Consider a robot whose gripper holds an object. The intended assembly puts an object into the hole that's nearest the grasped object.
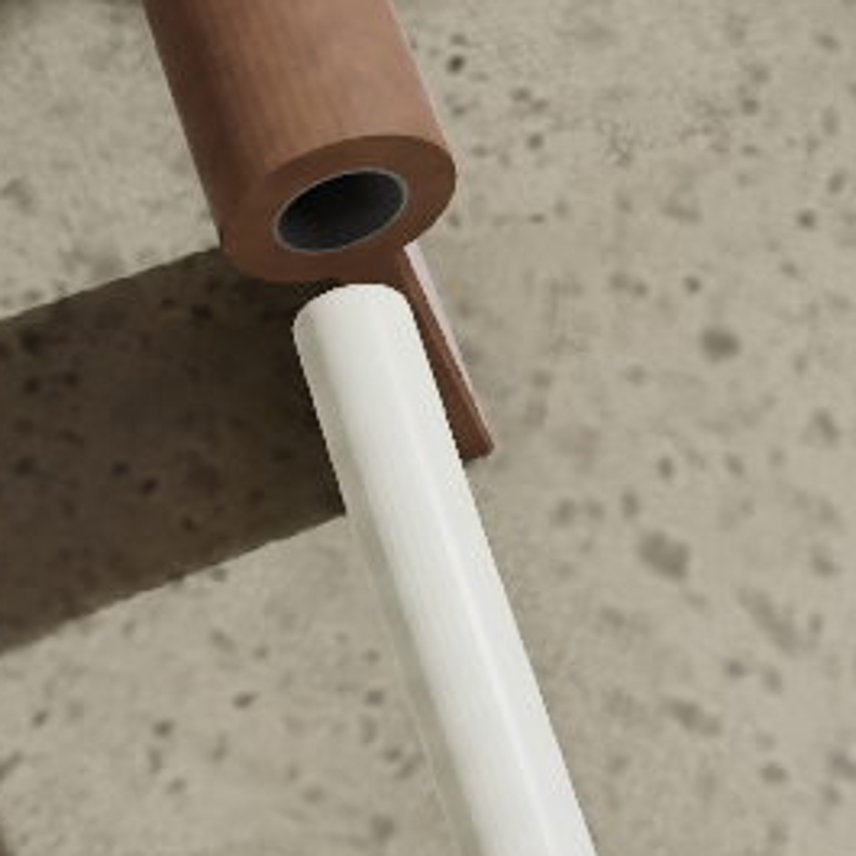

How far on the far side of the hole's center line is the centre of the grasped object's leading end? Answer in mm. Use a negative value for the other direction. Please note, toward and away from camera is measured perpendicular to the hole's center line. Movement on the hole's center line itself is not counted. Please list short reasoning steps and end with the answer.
Leading end at [345, 302], hole at [341, 212]
Gap along the axis ≈ 10.0 mm
Pushed straight in, it lands at [310, 205]
Its miss has a component of 17.0 px towards the camera
Scale that way ≈ 6.1 px/mm
Offset = 17.0 / 6.1 = 2.8 mm
=> -2.8
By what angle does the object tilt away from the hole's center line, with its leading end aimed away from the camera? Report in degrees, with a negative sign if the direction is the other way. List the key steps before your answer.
Leading end at [345, 302]
30 mm back along its center line: [447, 641]
If it were straight, that would be at [460, 627]
The difference has a component of 11.5 px away from the camera
At about 3.73 px/mm, that's 11.5 / 3.73 = 3.1 mm
Its rear end leans asin(3.1 / 30) = 6° that way, so its leading end points towards the camera
=> -6
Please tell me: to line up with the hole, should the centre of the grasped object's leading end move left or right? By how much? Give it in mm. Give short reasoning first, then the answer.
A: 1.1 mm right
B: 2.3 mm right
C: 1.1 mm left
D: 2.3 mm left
Leading end at [345, 302], hole at [341, 212]
Gap along the axis ≈ 10.0 mm
Pushed straight in, it lands at [310, 205]
Its miss has a component of 26.2 px left
Scale that way ≈ 11.58 px/mm
Offset = 26.2 / 11.58 = 2.3 mm
=> B
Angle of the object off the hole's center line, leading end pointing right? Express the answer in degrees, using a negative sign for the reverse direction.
3
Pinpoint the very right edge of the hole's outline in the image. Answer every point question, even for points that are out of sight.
[403, 189]
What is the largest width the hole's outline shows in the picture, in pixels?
131
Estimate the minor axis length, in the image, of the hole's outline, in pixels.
68
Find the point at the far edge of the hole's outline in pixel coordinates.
[351, 243]
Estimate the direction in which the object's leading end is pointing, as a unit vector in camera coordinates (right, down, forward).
[-0.26, -0.92, 0.28]
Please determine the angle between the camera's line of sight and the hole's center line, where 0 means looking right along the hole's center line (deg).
59
